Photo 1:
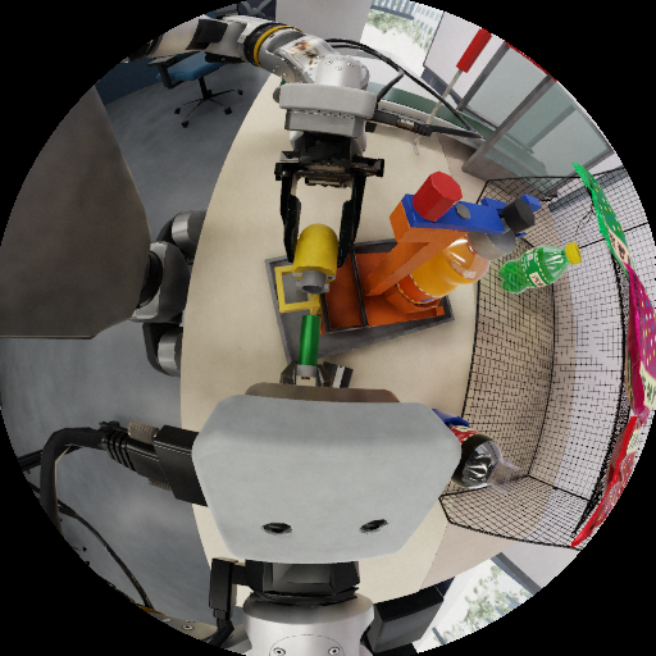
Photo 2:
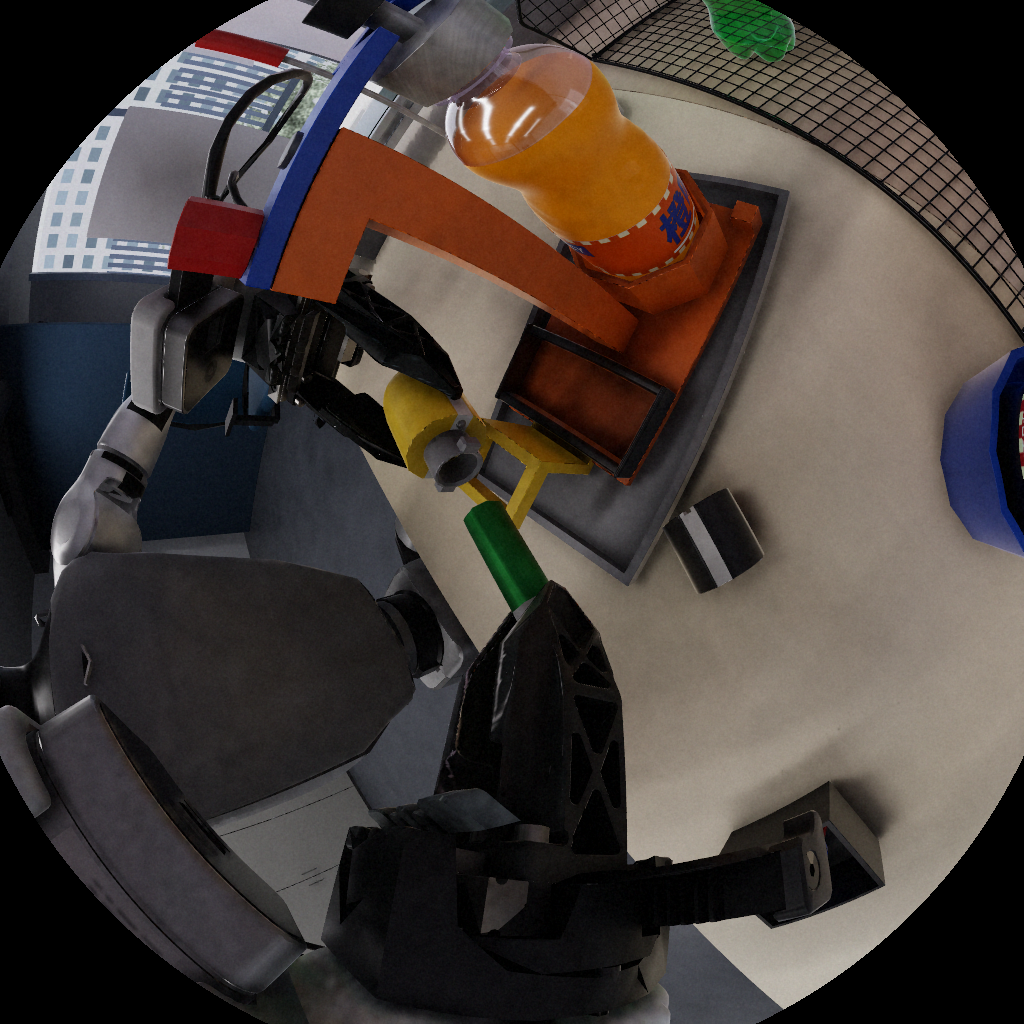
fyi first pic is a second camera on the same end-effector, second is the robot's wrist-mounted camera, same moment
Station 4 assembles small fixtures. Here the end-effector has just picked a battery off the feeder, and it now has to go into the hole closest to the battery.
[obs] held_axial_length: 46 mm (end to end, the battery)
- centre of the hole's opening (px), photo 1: (312, 289)
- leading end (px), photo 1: (311, 316)
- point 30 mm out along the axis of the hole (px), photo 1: (308, 327)
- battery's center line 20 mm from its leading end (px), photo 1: (309, 343)
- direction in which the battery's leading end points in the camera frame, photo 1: [0.09, -0.97, 0.21]
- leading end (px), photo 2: (482, 512)
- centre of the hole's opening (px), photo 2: (459, 470)
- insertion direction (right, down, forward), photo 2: [-0.47, -0.76, 0.44]
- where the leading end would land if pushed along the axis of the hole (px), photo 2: (456, 466)
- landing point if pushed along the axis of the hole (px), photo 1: (314, 288)
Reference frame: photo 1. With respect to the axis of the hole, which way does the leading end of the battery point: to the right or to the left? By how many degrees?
0.0°
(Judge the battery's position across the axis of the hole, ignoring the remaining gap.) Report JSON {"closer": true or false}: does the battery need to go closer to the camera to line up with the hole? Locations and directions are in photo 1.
{"closer": false}
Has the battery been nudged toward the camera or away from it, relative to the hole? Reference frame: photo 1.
Toward it
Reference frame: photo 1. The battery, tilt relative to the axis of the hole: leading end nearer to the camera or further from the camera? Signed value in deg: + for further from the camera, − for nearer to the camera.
0.4
